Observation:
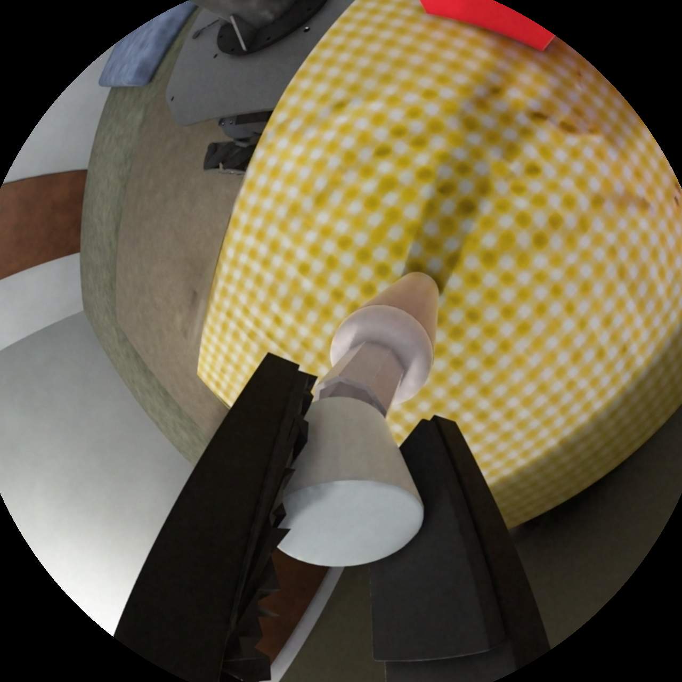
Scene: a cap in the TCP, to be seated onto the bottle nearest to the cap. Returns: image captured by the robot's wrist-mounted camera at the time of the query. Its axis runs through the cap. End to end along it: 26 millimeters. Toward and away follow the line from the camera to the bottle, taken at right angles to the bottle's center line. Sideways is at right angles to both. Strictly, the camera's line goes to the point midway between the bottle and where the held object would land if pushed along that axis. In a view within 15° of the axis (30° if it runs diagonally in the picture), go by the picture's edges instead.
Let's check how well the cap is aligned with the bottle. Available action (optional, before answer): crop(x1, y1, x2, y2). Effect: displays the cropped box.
crop(210, 300, 440, 530)
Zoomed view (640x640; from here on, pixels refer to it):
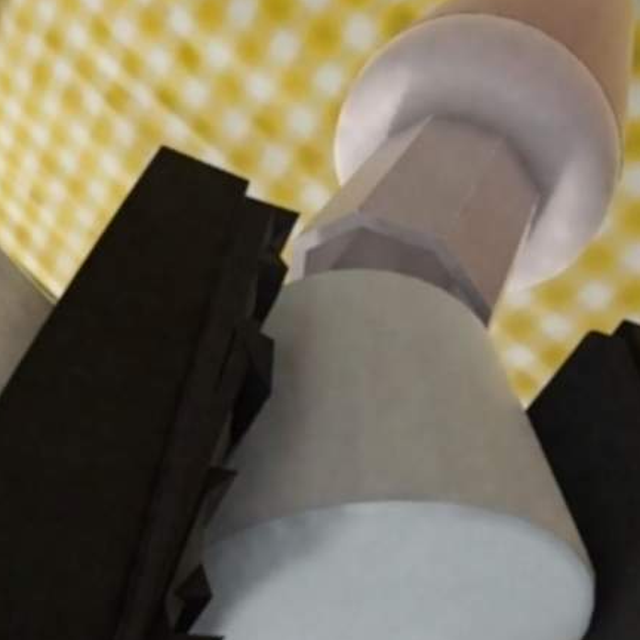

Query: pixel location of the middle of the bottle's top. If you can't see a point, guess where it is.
x=381, y=310

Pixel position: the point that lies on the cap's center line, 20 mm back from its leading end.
x=371, y=578

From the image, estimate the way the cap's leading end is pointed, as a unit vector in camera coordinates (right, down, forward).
[-0.06, -0.22, 0.97]

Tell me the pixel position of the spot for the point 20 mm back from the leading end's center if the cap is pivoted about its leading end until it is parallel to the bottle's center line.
x=239, y=585

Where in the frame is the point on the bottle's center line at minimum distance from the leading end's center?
x=344, y=369

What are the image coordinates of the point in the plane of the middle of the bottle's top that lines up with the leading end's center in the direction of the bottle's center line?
x=389, y=341

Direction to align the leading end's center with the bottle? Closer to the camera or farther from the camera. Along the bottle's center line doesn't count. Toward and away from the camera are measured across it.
Closer

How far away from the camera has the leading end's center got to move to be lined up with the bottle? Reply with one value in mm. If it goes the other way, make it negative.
-3

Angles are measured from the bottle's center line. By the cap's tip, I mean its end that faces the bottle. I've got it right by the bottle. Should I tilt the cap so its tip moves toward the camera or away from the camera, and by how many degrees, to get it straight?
Tip toward the camera, 21°

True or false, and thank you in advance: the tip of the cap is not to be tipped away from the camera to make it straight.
True

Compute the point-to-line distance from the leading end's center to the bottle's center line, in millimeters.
4 mm
